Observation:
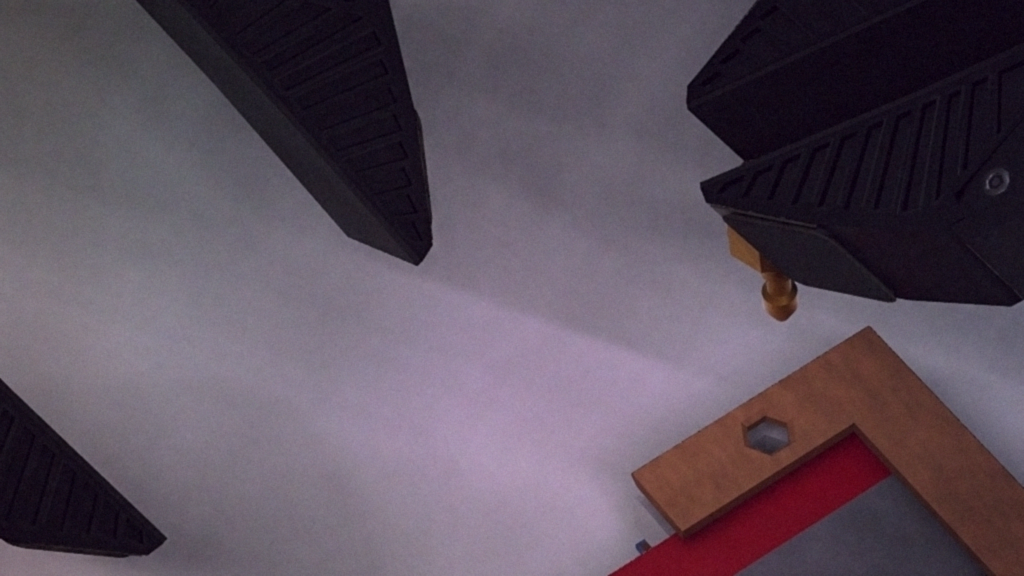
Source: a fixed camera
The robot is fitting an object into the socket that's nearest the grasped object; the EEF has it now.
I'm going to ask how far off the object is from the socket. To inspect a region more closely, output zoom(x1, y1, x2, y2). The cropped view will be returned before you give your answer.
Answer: zoom(640, 170, 930, 460)
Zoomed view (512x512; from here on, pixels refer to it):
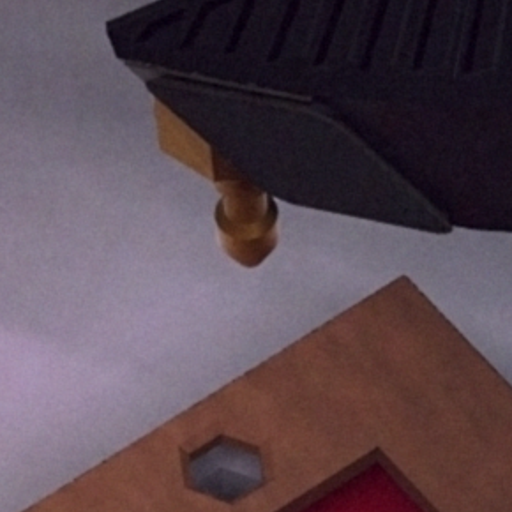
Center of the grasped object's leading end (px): [250, 257]
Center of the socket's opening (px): [226, 461]
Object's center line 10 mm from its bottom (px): [245, 199]
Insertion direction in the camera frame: [0.06, 0.59, 0.81]
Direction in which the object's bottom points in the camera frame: [0.11, 0.55, 0.83]
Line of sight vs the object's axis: 33°
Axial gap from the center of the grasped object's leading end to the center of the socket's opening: 0.0300 m
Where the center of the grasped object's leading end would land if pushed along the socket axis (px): [250, 433]
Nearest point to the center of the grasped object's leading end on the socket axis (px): [225, 286]
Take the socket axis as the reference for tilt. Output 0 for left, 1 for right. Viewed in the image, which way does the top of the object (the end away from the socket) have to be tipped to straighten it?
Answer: 1
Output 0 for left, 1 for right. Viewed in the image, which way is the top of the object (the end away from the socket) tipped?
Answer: 0
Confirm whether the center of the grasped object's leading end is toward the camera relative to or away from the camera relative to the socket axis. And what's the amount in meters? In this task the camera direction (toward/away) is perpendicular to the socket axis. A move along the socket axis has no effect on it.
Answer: Away, 0.0033 m
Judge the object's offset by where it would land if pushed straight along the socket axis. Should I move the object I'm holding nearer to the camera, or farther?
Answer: I should move it nearer.
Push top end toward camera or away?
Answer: away
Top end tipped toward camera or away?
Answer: toward
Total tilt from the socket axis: 4°
